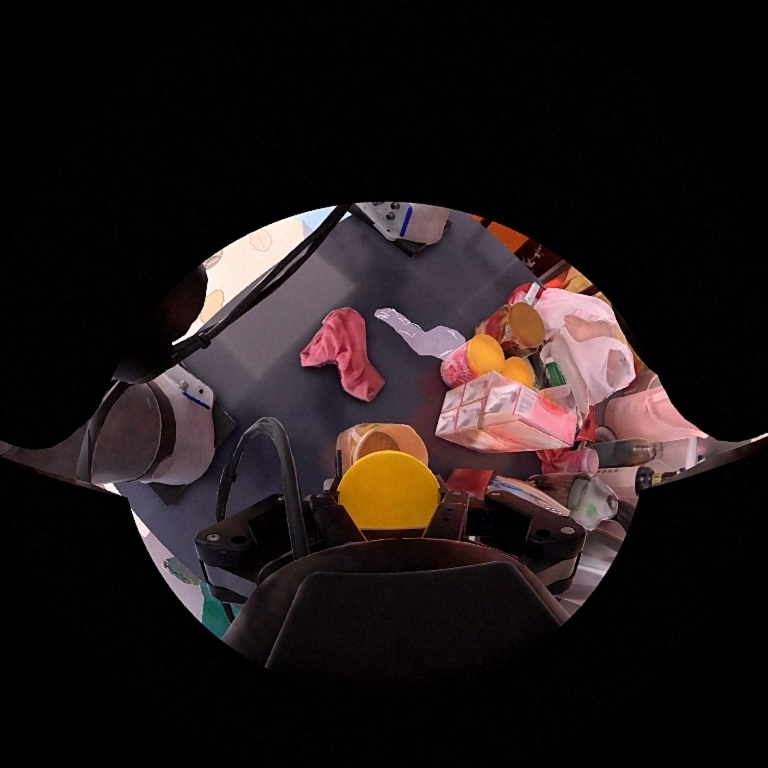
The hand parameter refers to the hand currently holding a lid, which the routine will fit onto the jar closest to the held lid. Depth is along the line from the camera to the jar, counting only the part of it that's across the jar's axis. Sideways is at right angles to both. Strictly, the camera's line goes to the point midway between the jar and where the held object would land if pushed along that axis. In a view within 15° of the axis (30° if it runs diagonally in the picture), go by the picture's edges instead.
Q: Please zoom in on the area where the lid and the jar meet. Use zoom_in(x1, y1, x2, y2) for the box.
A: zoom_in(270, 400, 490, 620)
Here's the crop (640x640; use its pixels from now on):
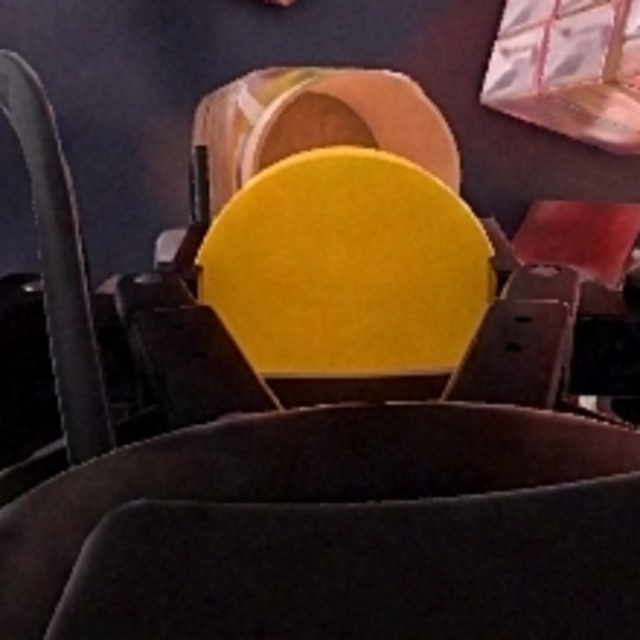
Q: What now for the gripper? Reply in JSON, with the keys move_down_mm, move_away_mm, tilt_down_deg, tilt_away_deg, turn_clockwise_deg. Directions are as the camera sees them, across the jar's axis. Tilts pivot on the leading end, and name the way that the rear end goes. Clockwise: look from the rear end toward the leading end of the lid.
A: {"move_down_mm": -24.7, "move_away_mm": 5.7, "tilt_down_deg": -9, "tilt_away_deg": 13, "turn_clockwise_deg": 0}
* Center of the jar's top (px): (360, 177)
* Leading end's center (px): (344, 286)
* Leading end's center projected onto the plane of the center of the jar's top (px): (309, 268)
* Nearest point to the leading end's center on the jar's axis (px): (402, 181)
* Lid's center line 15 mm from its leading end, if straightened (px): (367, 298)
